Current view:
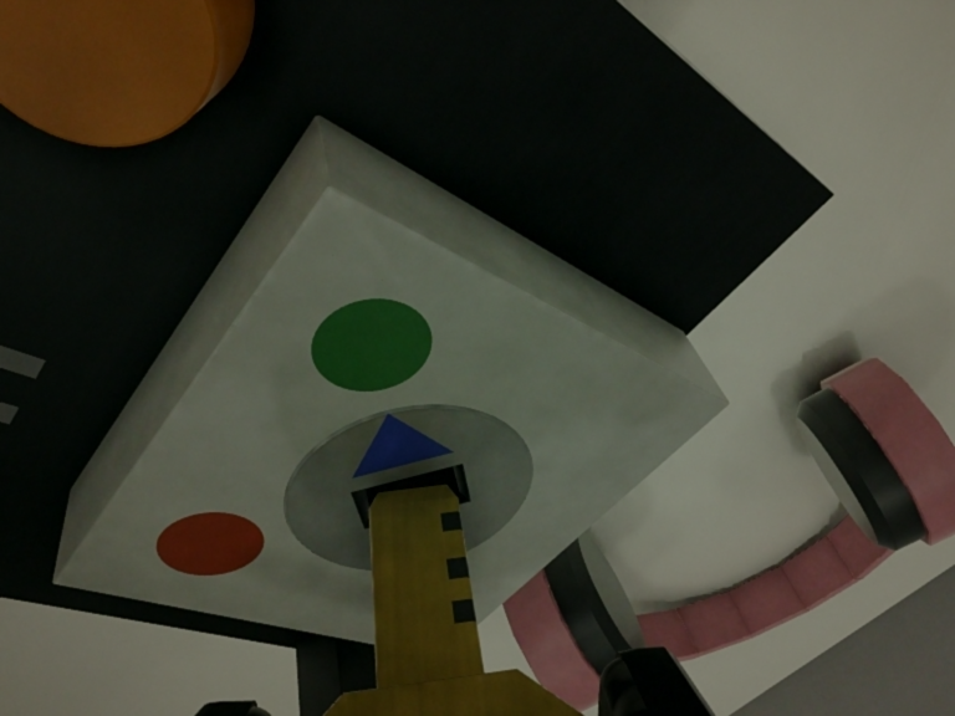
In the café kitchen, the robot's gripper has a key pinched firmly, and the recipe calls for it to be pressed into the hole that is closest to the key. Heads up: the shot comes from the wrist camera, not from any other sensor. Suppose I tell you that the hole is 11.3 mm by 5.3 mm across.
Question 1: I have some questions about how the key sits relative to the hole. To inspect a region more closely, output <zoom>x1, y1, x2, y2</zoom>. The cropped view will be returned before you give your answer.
<zoom>230, 360, 580, 710</zoom>
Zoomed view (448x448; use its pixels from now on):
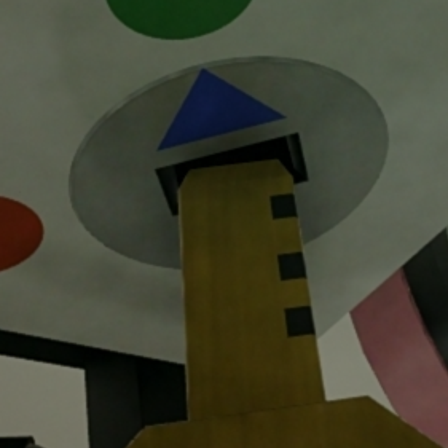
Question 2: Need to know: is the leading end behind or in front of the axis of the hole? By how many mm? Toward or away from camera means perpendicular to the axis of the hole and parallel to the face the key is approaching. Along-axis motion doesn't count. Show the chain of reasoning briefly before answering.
Leading end at [234, 169], hole at [234, 175]
Gap along the axis ≈ 1.4 mm
Pushed straight in, it lands at [231, 157]
Its miss has a component of 17.7 px toward the viewer
Scale that way ≈ 6.89 px/mm
Offset = 17.7 / 6.89 = 2.6 mm
=> in front, 2.6 mm
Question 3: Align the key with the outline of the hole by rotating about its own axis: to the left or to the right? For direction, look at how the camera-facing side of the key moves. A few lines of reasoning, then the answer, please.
Across its leading end, its midline runs from [184, 175] to [283, 163]
Matched to the hole, that would run from [185, 178] to [283, 160]
So it's rolled about 6° to the right
=> left
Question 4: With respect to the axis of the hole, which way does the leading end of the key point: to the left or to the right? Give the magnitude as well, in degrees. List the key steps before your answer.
Leading end at [234, 169]
20 mm back along its center line: [254, 374]
If it were straight, that would be at [276, 372]
The difference has a component of 22.1 px to the left
At about 13.28 px/mm, that's 22.1 / 13.28 = 1.7 mm
Its back end leans asin(1.7 / 20) = 5° that way, so its leading end points to the right
=> right, 5 degrees
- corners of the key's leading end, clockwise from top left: [182, 164], [283, 152], [284, 174], [186, 186]
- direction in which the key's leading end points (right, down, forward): [-0.14, -0.65, 0.75]
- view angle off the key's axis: 50 degrees
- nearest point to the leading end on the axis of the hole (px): [236, 187]
